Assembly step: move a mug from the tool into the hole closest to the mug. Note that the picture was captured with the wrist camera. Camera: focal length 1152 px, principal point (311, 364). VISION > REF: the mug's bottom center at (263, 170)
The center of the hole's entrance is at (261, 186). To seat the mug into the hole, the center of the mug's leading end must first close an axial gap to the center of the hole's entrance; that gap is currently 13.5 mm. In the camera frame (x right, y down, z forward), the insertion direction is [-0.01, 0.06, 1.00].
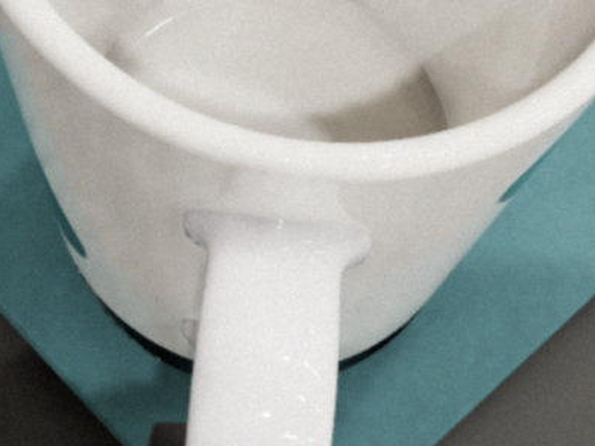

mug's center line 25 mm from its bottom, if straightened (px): (258, 139)
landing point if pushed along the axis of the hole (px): (265, 184)

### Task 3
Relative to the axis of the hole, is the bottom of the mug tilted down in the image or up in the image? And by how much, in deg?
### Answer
9.5 deg down

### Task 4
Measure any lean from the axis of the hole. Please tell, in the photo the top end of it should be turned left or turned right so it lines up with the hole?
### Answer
left

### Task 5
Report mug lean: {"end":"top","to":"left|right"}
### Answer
{"end":"top","to":"right"}
